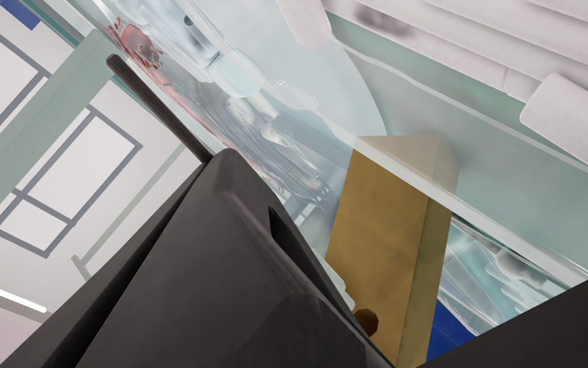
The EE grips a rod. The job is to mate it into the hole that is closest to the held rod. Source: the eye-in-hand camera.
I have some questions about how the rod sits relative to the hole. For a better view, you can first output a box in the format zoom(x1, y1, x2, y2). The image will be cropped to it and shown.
zoom(310, 268, 410, 368)
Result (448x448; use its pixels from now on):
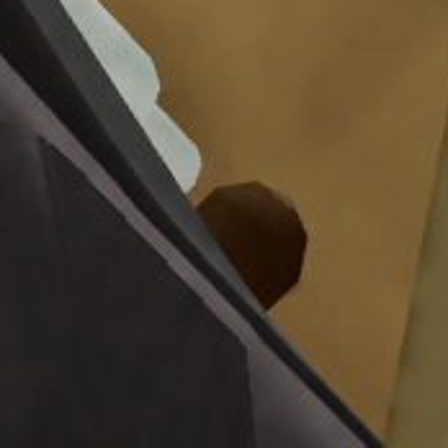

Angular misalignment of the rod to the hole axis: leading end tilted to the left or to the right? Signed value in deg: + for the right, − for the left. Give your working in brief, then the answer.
Leading end at [177, 176]
10 mm back along its center line: [69, 64]
If it were straight, that would be at [89, 109]
The difference has a component of 22.6 px to the left
At about 20.48 px/mm, that's 22.6 / 20.48 = 1.1 mm
Its tail end leans asin(1.1 / 10) = 6° that way, so its leading end points to the right
Answer: 6

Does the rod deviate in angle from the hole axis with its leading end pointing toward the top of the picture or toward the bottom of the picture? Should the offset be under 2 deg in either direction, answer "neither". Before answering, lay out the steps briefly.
Leading end at [177, 176]
10 mm back along its center line: [69, 64]
If it were straight, that would be at [89, 109]
The difference has a component of 51.7 px toward the top of the picture
At about 20.95 px/mm, that's 51.7 / 20.95 = 2.5 mm
Its tail end leans asin(2.5 / 10) = 14° that way, so its leading end points toward the bottom of the picture
Answer: down

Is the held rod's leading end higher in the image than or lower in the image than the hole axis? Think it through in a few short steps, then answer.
Leading end at [177, 176], hole at [241, 248]
Gap along the axis ≈ 6.7 mm
Pushed straight in, it lands at [229, 216]
Its miss has a component of 33.8 px toward the top of the picture
Scale that way ≈ 19.78 px/mm
Offset = 33.8 / 19.78 = 1.7 mm
Answer: higher
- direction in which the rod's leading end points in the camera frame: [0.54, 0.63, 0.56]
